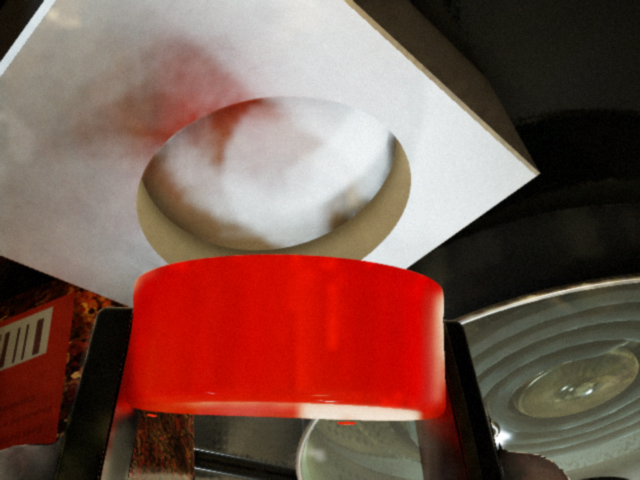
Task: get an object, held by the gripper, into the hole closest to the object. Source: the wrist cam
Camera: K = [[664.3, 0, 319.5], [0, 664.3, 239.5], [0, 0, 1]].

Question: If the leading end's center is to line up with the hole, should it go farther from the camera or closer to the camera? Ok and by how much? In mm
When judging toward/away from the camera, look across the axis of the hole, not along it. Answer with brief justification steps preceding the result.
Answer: Leading end at x=290, y=289, hole at x=277, y=206
Gap along the axis ≈ 22.8 mm
Pushed straight in, it lands at x=277, y=206
Its miss has a component of 0.4 px closer to the camera
Scale that way ≈ 3.4 px/mm
Offset = 0.4 / 3.4 = 0.1 mm
Answer: Farther, 0.1 mm

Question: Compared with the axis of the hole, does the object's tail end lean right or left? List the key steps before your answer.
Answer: Leading end at x=290, y=289
20 mm back along its center line: x=286, y=398
If it were straight, that would be at x=303, y=382
The difference has a component of 20.6 px left
At about 5.78 px/mm, that's 20.6 / 5.78 = 3.6 mm
Its tail end leans asin(3.6 / 20) = 10° that way, so its leading end points right
Answer: Left

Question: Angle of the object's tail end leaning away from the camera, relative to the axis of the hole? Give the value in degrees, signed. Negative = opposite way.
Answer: 25
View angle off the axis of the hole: 44 deg
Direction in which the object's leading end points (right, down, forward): [0.02, -0.95, 0.30]
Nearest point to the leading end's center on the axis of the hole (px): x=290, y=290
